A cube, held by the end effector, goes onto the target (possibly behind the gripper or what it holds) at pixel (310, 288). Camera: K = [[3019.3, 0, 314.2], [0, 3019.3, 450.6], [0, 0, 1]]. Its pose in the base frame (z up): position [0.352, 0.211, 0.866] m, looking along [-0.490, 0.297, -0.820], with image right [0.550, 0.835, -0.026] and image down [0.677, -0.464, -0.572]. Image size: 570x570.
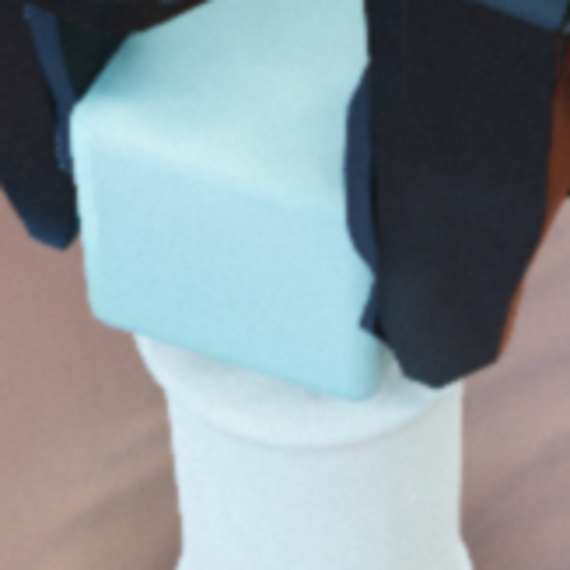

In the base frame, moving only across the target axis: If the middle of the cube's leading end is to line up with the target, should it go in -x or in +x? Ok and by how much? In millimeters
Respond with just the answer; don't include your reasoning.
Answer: +x, 2 mm
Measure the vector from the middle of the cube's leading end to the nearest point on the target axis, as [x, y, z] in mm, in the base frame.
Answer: [2.3, 0.8, 0.0]
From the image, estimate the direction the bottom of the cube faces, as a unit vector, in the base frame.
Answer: [0.00, -0.02, -1.00]
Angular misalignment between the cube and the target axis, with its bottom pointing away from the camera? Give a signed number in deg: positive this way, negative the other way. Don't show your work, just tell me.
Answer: -0.7
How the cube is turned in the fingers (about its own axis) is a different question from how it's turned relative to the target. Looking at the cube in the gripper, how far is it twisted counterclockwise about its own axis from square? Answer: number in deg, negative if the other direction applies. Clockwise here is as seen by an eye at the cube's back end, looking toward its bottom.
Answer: 6.4
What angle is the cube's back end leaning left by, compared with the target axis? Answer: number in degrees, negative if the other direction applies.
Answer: -1.0
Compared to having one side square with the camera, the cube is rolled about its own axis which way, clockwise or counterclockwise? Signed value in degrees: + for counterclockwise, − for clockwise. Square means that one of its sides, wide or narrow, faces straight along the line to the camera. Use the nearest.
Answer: -23.7
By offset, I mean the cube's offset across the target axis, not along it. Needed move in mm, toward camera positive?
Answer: 2 mm
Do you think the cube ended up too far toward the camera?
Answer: No
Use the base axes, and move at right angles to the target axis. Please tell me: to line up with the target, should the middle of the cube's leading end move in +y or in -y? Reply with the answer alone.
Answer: +y
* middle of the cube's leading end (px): (285, 259)
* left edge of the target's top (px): (127, 297)
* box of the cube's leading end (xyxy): [83, 112, 481, 419]
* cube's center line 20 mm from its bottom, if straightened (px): (276, 95)
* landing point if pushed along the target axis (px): (286, 274)
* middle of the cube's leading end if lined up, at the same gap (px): (309, 274)
